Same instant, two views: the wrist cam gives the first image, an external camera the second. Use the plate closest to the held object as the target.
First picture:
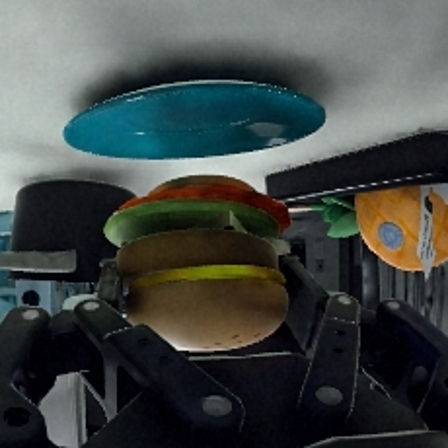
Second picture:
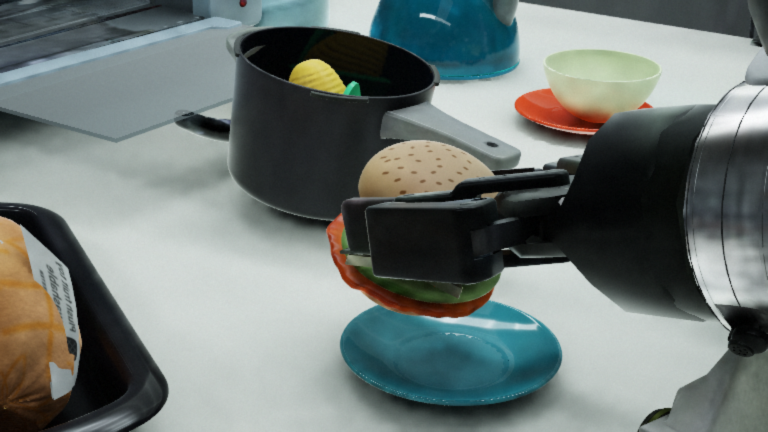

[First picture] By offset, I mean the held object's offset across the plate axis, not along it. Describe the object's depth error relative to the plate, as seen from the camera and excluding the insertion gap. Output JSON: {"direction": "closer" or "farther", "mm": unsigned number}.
{"direction": "farther", "mm": 29.5}

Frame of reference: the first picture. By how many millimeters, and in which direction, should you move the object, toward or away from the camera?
29.5 mm toward the camera

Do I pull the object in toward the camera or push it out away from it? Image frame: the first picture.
Pull it in toward the camera, 29.5 mm.

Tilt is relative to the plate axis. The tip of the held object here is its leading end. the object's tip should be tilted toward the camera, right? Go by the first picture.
yes
